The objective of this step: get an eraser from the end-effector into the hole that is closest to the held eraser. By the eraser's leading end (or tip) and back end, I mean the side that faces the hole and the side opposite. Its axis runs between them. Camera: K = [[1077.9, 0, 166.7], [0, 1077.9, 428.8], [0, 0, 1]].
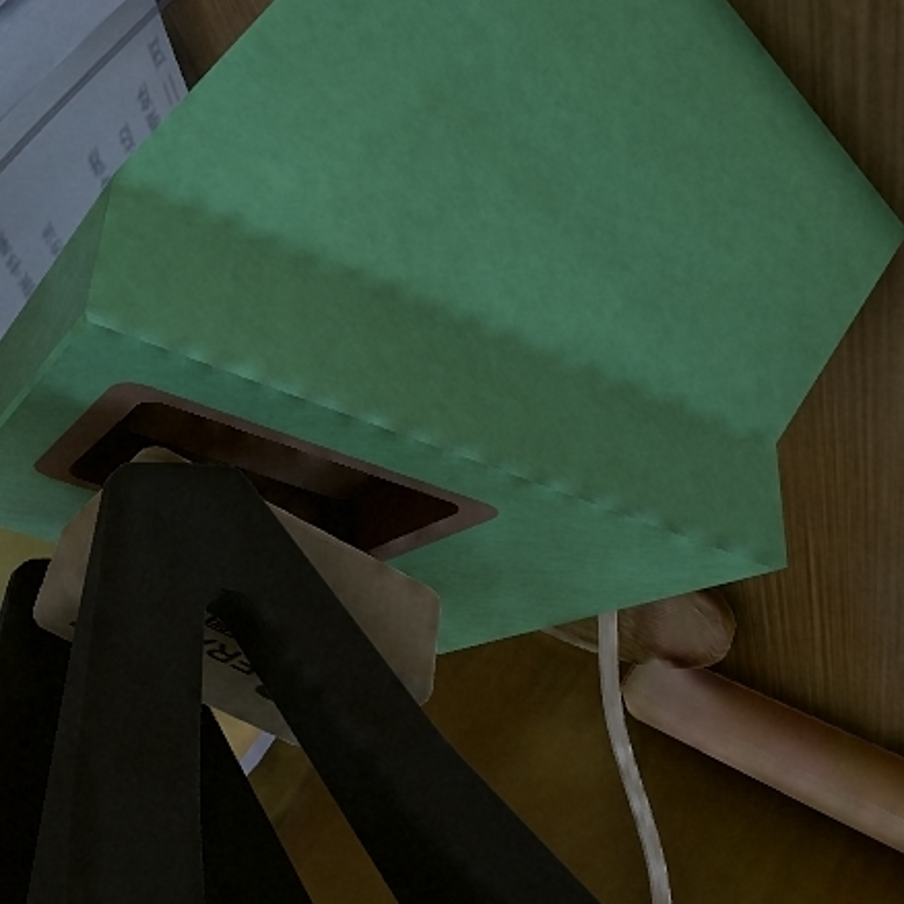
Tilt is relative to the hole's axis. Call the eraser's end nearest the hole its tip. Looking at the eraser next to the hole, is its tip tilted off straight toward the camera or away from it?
Its tip is tilted off away from the camera.
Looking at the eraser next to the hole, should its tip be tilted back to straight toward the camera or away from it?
Its tip should be tilted back toward the camera.
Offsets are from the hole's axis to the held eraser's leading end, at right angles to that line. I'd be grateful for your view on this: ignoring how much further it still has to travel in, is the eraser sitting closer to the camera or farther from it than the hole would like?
farther
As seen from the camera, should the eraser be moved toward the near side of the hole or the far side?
near
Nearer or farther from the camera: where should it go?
nearer
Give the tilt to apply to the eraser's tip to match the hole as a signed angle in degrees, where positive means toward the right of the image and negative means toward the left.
-5°
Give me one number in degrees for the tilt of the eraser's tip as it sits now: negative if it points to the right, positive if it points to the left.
-5°
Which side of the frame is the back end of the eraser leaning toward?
Left
